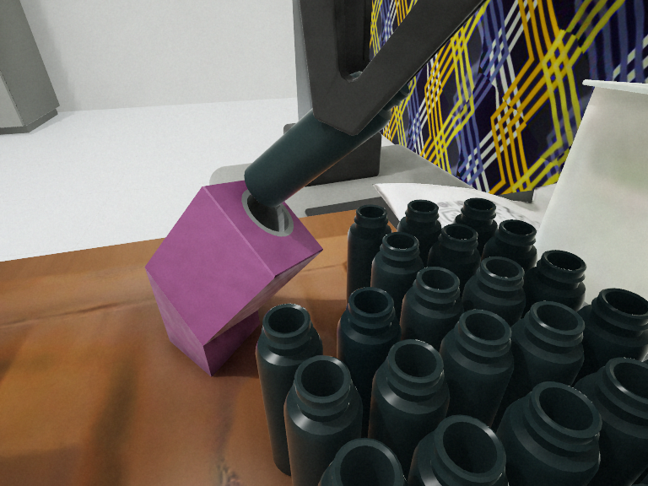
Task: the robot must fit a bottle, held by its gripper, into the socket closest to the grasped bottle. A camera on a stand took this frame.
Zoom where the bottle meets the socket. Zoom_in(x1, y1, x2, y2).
zoom_in(150, 30, 370, 250)
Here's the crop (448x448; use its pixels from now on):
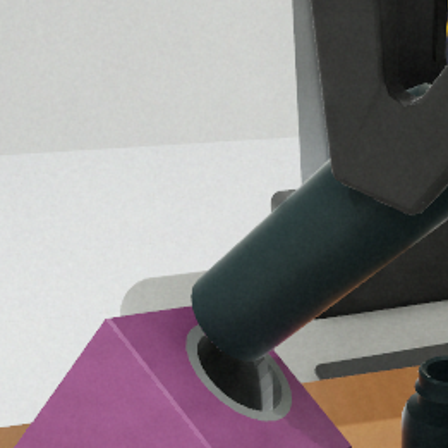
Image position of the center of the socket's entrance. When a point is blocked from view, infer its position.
(241, 370)
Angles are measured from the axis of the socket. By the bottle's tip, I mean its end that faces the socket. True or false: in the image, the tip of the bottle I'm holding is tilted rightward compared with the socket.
False
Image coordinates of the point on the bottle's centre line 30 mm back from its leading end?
(338, 230)
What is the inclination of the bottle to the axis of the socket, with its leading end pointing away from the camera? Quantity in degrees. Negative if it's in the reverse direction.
8.8
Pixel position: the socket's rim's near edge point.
(223, 393)
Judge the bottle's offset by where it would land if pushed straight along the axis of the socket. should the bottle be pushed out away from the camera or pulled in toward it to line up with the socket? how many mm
pulled in toward the camera, 3 mm
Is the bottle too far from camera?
Yes
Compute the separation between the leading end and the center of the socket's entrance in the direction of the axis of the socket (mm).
5 mm
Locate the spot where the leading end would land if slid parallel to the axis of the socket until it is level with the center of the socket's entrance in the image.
(215, 336)
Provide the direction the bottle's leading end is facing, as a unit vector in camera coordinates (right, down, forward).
[-0.70, 0.41, 0.58]
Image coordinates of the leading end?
(230, 319)
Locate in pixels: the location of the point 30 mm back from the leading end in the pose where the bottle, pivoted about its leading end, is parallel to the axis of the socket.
(327, 202)
